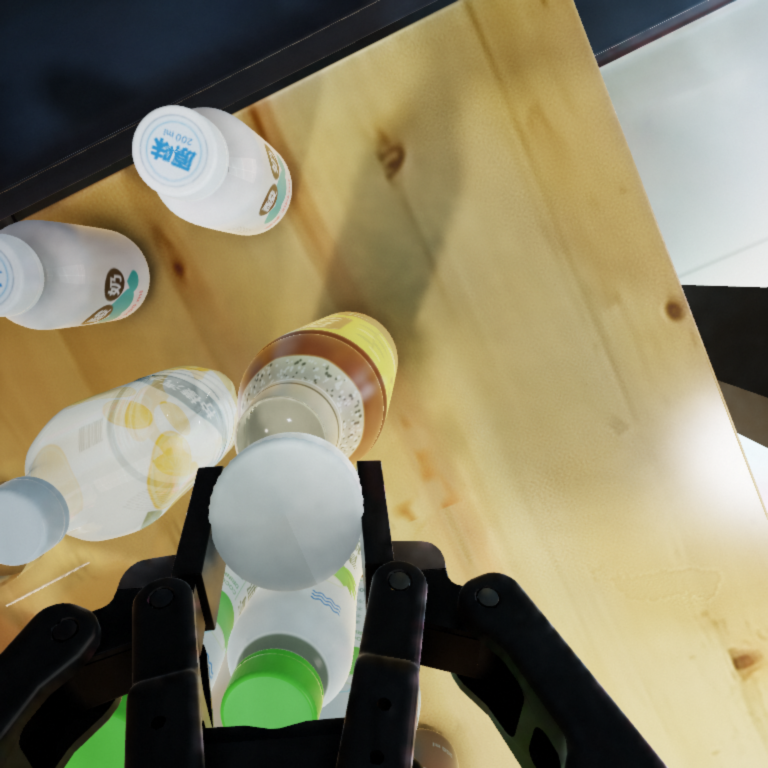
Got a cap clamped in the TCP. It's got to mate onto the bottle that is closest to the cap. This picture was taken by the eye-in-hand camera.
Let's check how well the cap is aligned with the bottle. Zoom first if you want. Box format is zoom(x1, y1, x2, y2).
zoom(160, 310, 440, 590)
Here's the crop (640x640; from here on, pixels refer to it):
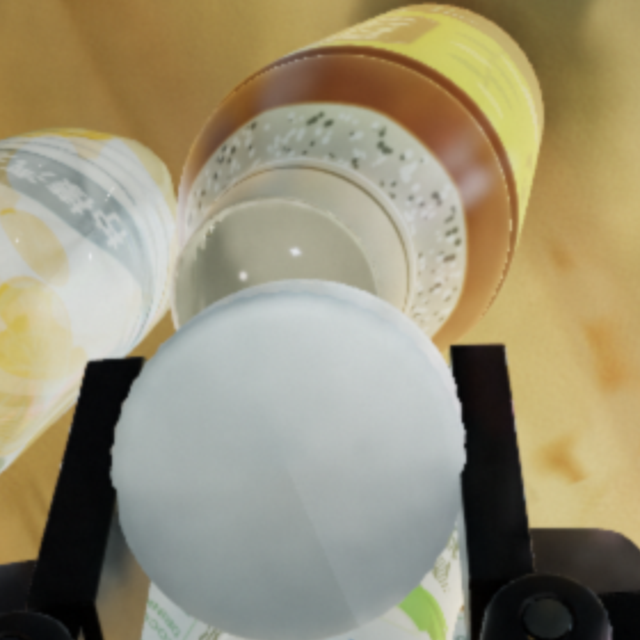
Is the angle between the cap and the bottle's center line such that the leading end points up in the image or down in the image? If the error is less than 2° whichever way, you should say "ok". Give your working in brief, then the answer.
Leading end at [302, 442]
10 mm back along its center line: [293, 459]
If it were straight, that would be at [284, 475]
The difference has a component of 15.3 px up in the image
At about 8.5 px/mm, that's 15.3 / 8.5 = 1.8 mm
Its back end leans asin(1.8 / 10) = 10° that way, so its leading end points down in the image
=> Down
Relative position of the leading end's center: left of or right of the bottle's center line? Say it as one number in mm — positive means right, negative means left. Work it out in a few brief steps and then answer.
Leading end at [302, 442], bottle at [278, 300]
Gap along the axis ≈ 39.4 mm
Pushed straight on, it lands at [356, 345]
Its miss has a component of 77.5 px right
Scale that way ≈ 6.8 px/mm
Offset = 77.5 / 6.8 = 11.4 mm
=> 11.4
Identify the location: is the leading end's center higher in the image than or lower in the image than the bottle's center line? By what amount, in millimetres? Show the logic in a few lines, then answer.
Leading end at [302, 442], bottle at [278, 300]
Gap along the axis ≈ 39.4 mm
Pushed straight on, it lands at [356, 345]
Its miss has a component of 44.3 px down in the image
Scale that way ≈ 6.64 px/mm
Offset = 44.3 / 6.64 = 6.7 mm
=> 6.7 mm lower
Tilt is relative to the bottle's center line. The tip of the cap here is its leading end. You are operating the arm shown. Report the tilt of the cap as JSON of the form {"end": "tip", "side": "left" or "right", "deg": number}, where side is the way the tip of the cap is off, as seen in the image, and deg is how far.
{"end": "tip", "side": "left", "deg": 6}
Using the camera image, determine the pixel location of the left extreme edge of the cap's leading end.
[135, 442]
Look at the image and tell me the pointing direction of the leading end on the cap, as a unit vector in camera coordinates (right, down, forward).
[-0.05, 0.01, 1.00]
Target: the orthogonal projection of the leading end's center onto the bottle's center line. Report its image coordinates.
[205, 387]
